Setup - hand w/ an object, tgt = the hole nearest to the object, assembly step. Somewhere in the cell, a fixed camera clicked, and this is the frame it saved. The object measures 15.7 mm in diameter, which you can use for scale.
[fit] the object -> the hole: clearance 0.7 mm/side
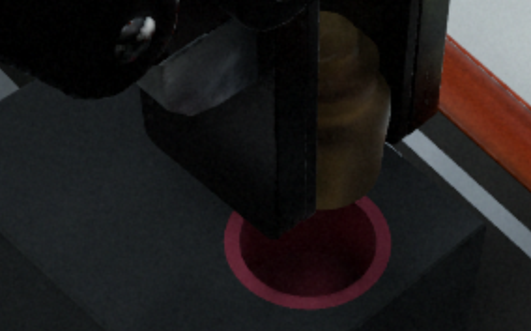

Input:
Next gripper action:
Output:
Move the object 1.2 mm left and 3.1 mm towards the camera. Then slide it straight in.

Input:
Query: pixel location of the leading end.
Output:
x=321, y=164

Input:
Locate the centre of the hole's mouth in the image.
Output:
x=308, y=240

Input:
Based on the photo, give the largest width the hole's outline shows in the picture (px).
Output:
138 px

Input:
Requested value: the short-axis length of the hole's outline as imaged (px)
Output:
109 px

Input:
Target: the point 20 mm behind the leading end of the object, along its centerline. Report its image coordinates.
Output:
x=323, y=56

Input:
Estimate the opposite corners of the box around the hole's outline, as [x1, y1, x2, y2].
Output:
[239, 187, 376, 296]

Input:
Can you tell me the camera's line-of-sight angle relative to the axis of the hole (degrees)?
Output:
36°

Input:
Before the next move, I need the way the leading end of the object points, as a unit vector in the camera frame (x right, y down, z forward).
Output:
[-0.14, 0.56, 0.82]

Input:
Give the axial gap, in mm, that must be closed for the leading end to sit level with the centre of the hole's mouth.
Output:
11.6 mm

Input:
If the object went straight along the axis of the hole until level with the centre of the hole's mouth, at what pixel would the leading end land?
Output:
x=318, y=221
